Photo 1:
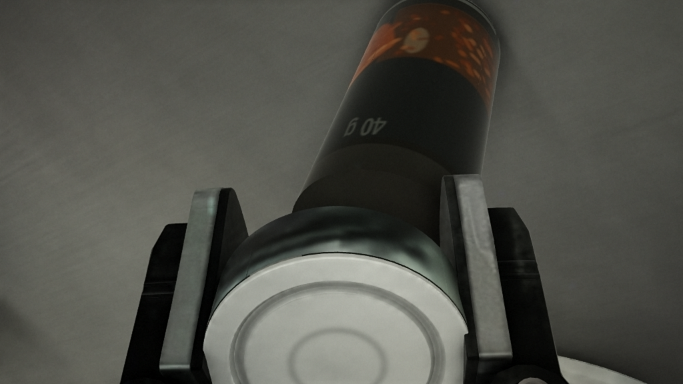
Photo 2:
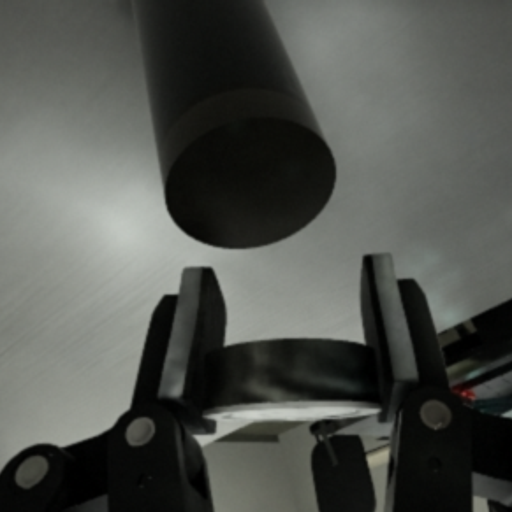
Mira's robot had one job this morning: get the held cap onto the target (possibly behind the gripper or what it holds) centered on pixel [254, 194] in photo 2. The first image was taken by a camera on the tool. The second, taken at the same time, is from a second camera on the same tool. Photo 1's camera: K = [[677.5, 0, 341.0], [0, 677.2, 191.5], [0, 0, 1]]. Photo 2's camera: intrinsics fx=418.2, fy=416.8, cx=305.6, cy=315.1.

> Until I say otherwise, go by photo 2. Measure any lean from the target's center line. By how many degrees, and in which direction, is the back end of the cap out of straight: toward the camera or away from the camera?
9°, away from the camera
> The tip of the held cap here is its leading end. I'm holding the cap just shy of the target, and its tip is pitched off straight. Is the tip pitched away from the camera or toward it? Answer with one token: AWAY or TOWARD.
TOWARD
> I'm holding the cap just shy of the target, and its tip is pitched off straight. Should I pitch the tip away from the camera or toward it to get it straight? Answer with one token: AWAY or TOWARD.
AWAY
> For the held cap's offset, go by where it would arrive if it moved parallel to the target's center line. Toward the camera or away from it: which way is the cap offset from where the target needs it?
Away
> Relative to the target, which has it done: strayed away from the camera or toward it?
away
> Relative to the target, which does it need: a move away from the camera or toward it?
toward
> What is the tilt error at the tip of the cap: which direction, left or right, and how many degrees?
Right, 14°
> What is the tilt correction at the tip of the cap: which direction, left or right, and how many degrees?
Left, 14°
